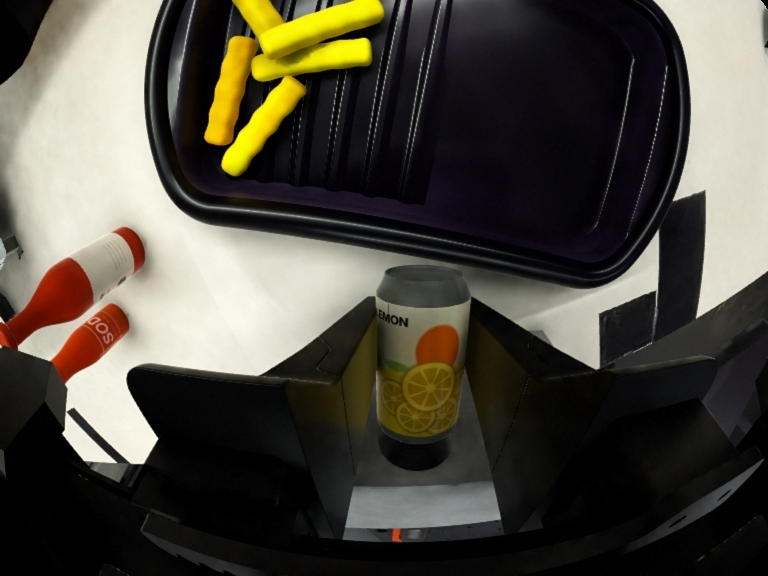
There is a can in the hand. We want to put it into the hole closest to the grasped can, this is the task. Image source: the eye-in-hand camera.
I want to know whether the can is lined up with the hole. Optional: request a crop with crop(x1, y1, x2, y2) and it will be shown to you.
crop(220, 190, 600, 570)
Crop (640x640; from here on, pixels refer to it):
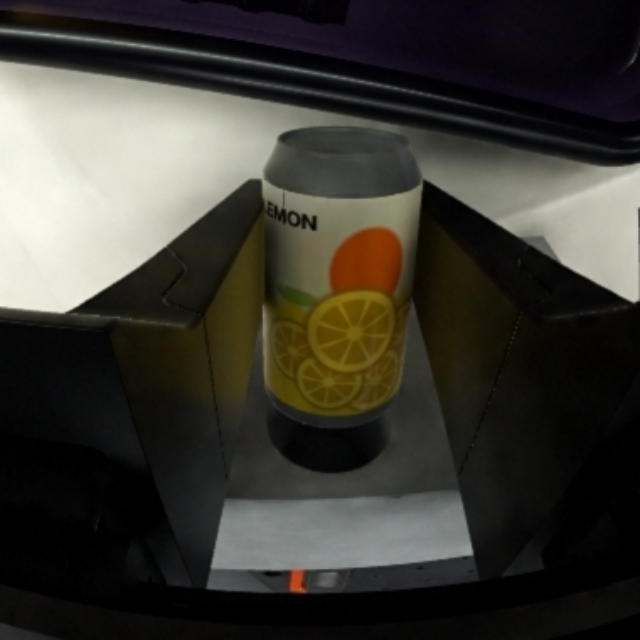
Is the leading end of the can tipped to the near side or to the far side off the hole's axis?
Near side
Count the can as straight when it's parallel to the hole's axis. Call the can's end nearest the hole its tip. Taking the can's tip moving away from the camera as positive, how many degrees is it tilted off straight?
-12°
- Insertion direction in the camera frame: [0.00, 0.89, 0.46]
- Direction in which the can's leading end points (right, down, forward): [0.00, 0.97, 0.25]
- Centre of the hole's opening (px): [329, 420]
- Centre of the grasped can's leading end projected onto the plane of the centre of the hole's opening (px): [327, 426]
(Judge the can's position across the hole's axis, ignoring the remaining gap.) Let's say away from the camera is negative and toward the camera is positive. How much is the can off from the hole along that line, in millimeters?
+2 mm
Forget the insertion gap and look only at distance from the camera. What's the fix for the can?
Move it away from the camera.
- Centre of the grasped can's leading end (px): [331, 386]
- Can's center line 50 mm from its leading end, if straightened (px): [352, 176]
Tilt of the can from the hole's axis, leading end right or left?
Right
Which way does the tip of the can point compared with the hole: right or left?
Right
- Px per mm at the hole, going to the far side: 3.4
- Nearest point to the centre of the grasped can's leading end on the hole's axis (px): [334, 380]
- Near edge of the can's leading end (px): [325, 430]
